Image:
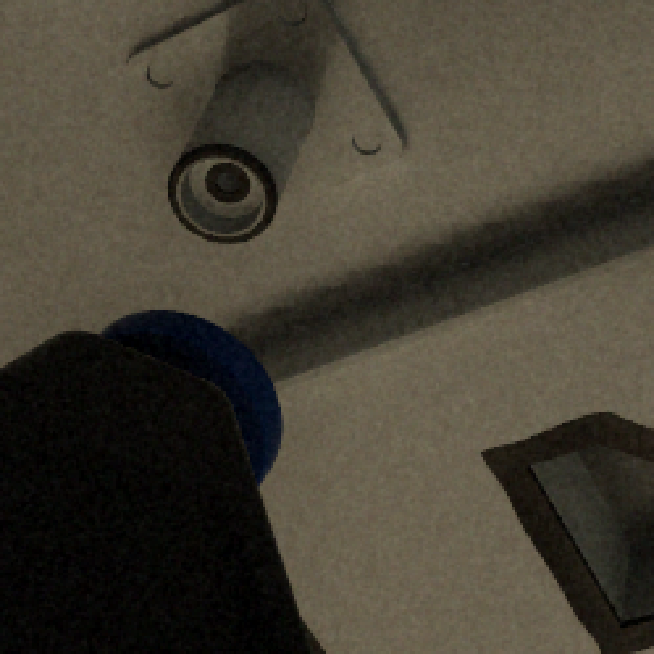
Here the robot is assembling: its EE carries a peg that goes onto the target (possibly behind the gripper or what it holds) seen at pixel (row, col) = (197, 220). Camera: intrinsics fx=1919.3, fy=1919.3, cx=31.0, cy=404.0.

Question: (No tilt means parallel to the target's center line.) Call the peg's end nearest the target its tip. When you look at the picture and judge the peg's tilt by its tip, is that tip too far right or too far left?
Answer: The tip is too far right.
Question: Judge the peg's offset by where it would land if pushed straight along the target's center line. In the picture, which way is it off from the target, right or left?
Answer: right
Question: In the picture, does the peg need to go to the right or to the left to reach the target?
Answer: It needs to go to the left.
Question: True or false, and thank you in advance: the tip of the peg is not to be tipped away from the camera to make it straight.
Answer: True
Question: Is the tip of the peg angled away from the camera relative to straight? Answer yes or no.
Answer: yes
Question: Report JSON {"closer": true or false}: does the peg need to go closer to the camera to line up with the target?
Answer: {"closer": true}
